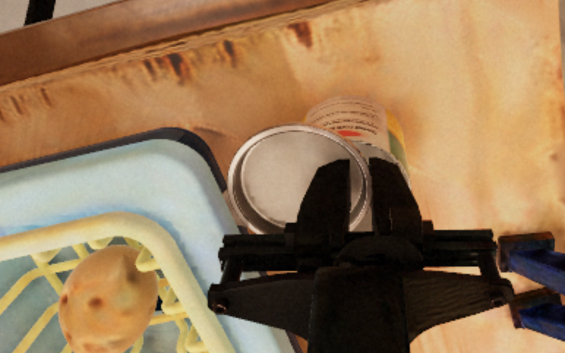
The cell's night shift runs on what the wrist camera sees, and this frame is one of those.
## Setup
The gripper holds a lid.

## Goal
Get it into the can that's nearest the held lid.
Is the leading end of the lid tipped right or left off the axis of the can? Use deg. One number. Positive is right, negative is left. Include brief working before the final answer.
Leading end at (302, 179)
10 mm back along its center line: (299, 191)
If it were straight, that would be at (299, 191)
The difference has a component of 0.1 px right
At about 2.37 px/mm, that's 0.1 / 2.37 = 0.0 mm
Its tail end leans asin(0.0 / 10) = 0° that way
Answer: 0

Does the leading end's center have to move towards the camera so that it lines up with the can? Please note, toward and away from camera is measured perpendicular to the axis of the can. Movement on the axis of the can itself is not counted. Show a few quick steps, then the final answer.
Leading end at (302, 179), can at (347, 197)
Gap along the axis ≈ 4.6 mm
Pushed straight in, it lands at (303, 174)
Its miss has a component of 17.3 px towards the camera
Scale that way ≈ 1.86 px/mm
Offset = 17.3 / 1.86 = 9.3 mm
Answer: No

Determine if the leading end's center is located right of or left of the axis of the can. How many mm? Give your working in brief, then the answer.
Leading end at (302, 179), can at (347, 197)
Gap along the axis ≈ 4.6 mm
Pushed straight in, it lands at (303, 174)
Its miss has a component of 46.7 px left
Scale that way ≈ 2.19 px/mm
Offset = 46.7 / 2.19 = 21.3 mm
Answer: 21.3 mm left

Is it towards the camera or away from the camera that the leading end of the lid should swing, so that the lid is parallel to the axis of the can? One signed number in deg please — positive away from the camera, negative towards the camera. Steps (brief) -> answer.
Leading end at (302, 179)
10 mm back along its center line: (299, 191)
If it were straight, that would be at (299, 191)
The difference has a component of 0.3 px towards the camera
At about 1.98 px/mm, that's 0.3 / 1.98 = 0.2 mm
Its tail end leans asin(0.2 / 10) = 1° that way, so its leading end points away from the camera
Answer: -1

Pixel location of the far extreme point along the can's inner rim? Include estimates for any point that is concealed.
(340, 246)

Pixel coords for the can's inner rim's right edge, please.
(408, 204)

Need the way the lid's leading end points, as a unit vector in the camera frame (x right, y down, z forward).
[-0.02, -0.44, 0.90]
